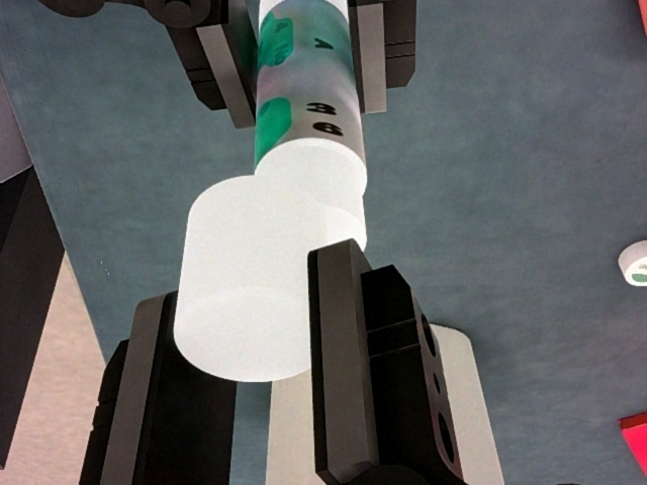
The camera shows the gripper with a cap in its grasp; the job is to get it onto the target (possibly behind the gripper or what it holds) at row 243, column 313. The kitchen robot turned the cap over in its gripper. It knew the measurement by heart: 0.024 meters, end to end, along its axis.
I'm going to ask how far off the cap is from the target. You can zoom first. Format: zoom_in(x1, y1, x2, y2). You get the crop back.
zoom_in(60, 0, 450, 390)
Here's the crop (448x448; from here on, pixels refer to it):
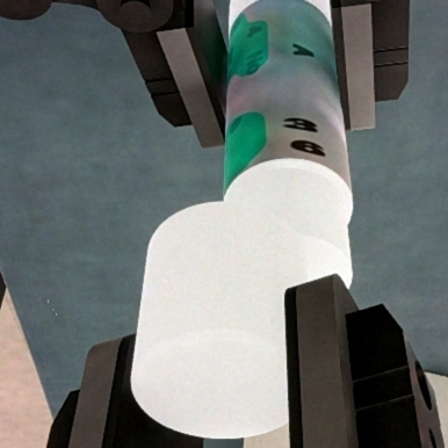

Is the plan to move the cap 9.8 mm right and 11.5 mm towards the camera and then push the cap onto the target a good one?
Not yet. That move goes the wrong way. Move the cap 9.8 mm right and 11.5 mm away from the camera. Then push it straight on.
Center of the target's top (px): x=290, y=279
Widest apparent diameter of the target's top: 123 px
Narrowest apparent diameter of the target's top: 84 px
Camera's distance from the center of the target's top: 13.9 cm
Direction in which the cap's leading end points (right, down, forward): [-0.03, -0.73, 0.68]
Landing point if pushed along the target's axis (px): x=229, y=228
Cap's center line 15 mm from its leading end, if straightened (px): x=224, y=338
